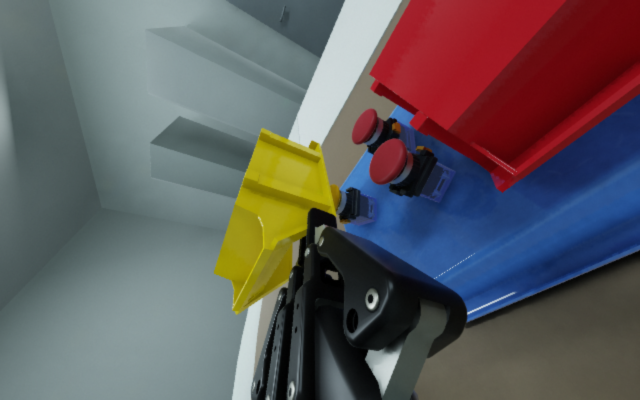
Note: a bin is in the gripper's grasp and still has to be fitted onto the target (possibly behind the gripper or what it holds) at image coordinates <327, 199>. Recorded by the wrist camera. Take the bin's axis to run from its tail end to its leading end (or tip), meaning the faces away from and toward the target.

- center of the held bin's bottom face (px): [306, 205]
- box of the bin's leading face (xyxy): [288, 143, 337, 282]
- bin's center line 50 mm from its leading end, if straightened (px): [266, 195]
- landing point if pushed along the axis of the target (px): [320, 209]
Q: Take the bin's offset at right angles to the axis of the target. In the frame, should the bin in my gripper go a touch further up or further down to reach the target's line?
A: up
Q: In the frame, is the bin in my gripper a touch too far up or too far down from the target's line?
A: down
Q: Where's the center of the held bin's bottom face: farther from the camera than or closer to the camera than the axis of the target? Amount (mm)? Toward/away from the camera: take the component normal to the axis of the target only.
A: Hard to tell from this view: probably between 5.0 mm farther and 18.0 mm farther. A closer look or another angle would help.
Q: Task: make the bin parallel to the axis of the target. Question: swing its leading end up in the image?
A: yes
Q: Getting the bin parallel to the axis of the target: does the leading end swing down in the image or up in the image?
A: up
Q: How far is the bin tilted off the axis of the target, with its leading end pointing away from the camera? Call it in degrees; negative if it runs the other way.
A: -2
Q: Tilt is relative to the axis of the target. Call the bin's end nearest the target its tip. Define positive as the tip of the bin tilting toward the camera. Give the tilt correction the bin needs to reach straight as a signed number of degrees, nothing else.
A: -2
